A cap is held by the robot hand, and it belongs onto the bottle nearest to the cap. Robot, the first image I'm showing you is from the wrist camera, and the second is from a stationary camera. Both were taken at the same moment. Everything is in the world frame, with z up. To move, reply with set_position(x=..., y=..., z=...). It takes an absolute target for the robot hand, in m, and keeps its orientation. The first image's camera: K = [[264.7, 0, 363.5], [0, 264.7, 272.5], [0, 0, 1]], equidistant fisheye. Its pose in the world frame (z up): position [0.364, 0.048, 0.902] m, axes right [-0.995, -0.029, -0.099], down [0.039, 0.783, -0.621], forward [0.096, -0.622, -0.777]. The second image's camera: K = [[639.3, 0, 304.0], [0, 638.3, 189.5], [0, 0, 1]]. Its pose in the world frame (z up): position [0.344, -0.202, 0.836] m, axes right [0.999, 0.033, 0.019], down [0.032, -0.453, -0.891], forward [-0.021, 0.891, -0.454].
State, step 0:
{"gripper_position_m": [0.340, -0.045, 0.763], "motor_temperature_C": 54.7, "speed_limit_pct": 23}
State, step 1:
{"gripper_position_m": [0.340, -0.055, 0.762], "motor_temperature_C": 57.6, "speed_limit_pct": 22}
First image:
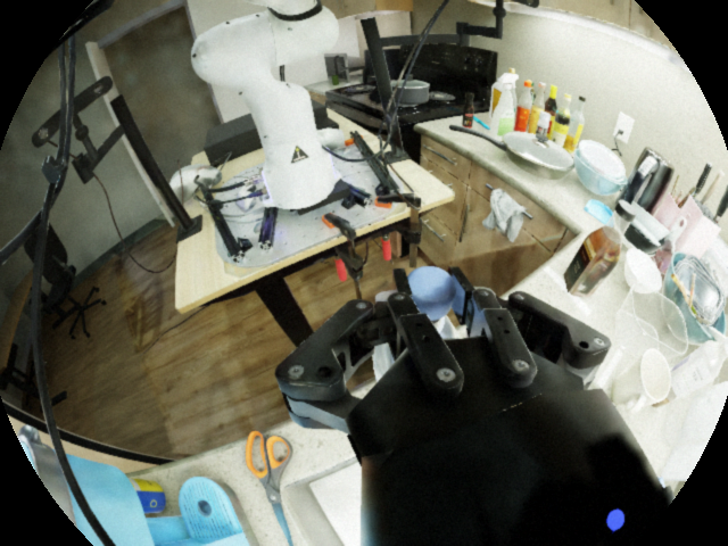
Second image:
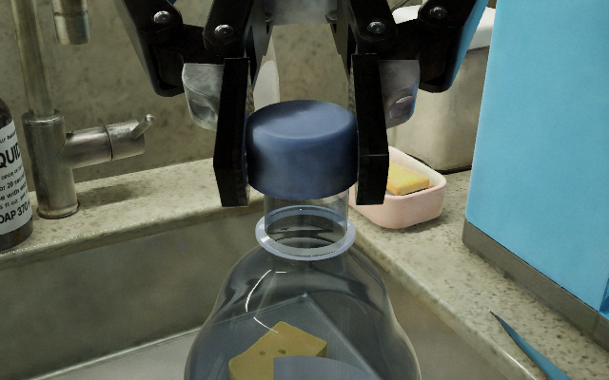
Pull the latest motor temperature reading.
57.6 C
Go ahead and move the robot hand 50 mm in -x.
set_position(x=0.290, y=-0.055, z=0.762)
